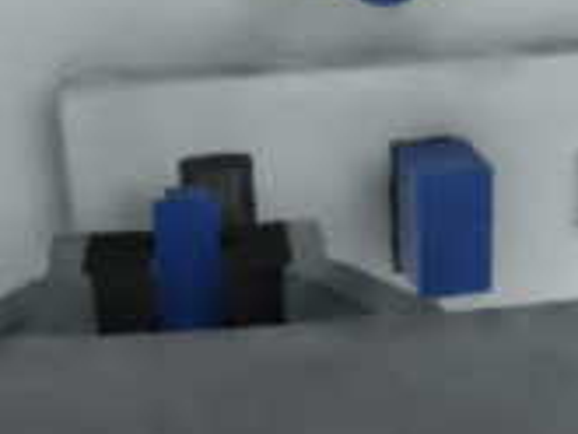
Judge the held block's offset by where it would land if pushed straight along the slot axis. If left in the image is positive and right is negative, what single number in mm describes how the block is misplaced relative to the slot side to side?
+5.2 mm
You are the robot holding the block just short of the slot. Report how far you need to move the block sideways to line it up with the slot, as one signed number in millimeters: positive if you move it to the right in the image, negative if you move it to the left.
+5.2 mm
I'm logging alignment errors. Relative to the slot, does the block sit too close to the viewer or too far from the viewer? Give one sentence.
It sits too close to the viewer.
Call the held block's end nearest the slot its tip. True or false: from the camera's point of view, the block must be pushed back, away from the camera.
True
